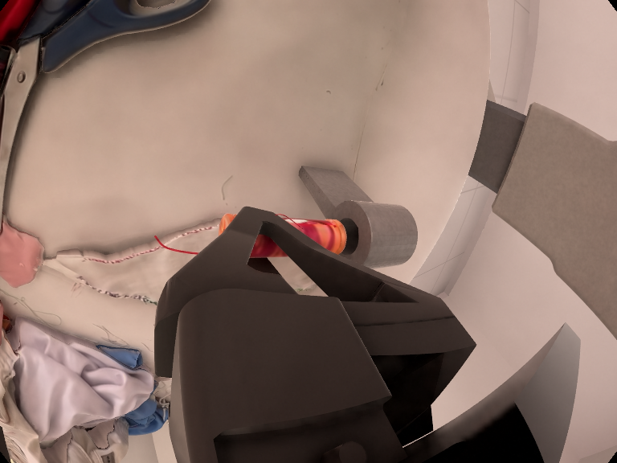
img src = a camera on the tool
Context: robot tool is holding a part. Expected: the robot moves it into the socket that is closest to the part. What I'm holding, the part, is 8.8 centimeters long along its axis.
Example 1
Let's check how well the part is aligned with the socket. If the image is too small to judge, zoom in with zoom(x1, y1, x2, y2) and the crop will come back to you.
zoom(210, 160, 380, 330)
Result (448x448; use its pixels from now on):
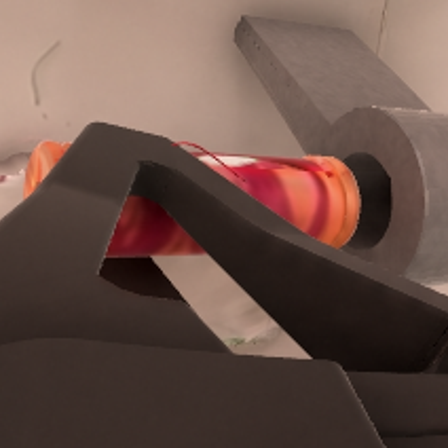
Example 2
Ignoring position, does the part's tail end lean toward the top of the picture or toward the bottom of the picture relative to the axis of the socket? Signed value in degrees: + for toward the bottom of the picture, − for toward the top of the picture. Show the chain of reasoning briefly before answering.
Leading end at (330,204)
50 mm back along its center line: (93,202)
If it were straight, that would be at (85,210)
The difference has a component of 8.1 px toward the top of the picture
At about 6.11 px/mm, that's 8.1 / 6.11 = 1.3 mm
Its tail end leans asin(1.3 / 50) = 1° that way, so its leading end points toward the bottom of the picture
Final answer: -1
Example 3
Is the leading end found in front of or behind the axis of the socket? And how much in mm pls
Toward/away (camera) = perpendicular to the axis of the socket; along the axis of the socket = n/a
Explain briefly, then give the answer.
Leading end at (330,204), socket at (360,200)
Gap along the axis ≈ 7.3 mm
Pushed straight in, it lands at (359,203)
Its miss has a component of 1.2 px away from the viewer
Scale that way ≈ 3.01 px/mm
Offset = 1.2 / 3.01 = 0.4 mm
Final answer: Behind, 0.4 mm
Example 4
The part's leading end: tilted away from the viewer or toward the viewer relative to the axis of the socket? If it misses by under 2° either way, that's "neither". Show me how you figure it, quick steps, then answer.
Leading end at (330,204)
50 mm back along its center line: (93,202)
If it were straight, that would be at (85,210)
The difference has a component of 7.0 px toward the viewer
At about 1.65 px/mm, that's 7.0 / 1.65 = 4.2 mm
Its tail end leans asin(4.2 / 50) = 5° that way, so its leading end points away from the viewer
Final answer: Away
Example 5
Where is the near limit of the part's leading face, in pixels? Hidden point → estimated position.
(363,203)
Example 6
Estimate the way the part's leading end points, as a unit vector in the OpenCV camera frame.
[0.82, 0.02, 0.57]
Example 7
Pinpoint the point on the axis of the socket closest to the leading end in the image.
(332,201)
